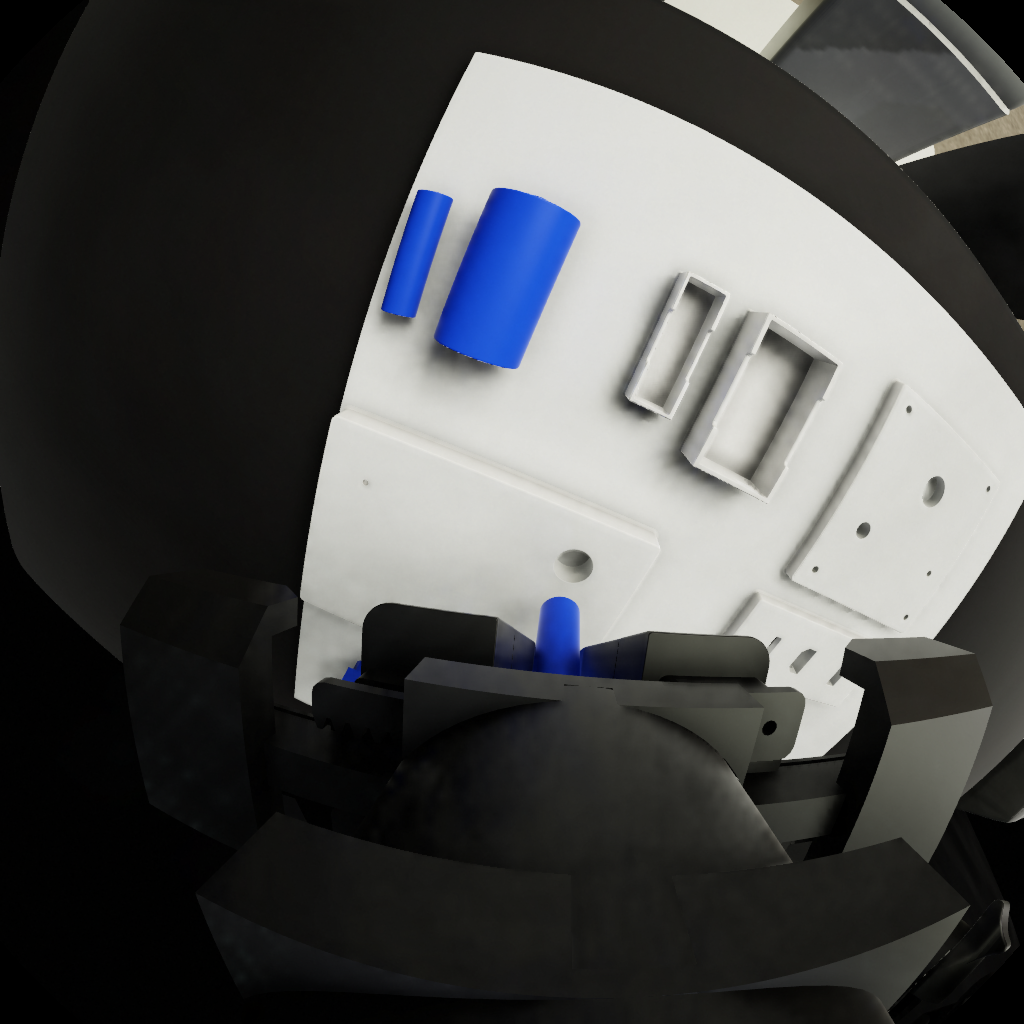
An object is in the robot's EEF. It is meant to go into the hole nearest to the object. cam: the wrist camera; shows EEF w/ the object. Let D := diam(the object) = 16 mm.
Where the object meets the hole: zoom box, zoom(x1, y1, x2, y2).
zoom(460, 500, 650, 690)
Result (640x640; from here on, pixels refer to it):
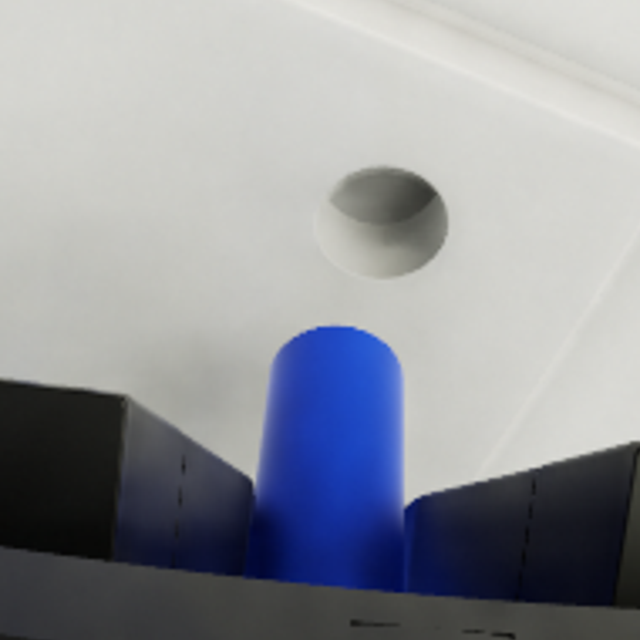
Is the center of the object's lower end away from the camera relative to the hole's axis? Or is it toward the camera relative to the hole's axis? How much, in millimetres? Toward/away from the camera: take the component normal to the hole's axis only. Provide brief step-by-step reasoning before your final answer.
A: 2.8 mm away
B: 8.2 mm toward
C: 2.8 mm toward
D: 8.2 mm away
Leading end at (336, 379), hole at (381, 224)
Gap along the axis ≈ 21.8 mm
Pushed straight in, it lands at (339, 277)
Its miss has a component of 53.3 px away from the camera
Scale that way ≈ 6.5 px/mm
Offset = 53.3 / 6.5 = 8.2 mm
So: D
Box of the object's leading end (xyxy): [269, 323, 403, 432]
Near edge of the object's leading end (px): (336, 322)
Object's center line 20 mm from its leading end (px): (329, 484)
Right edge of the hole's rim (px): (447, 224)
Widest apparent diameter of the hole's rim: 131 px
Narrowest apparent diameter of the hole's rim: 111 px
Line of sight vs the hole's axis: 32°
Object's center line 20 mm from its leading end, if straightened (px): (332, 490)
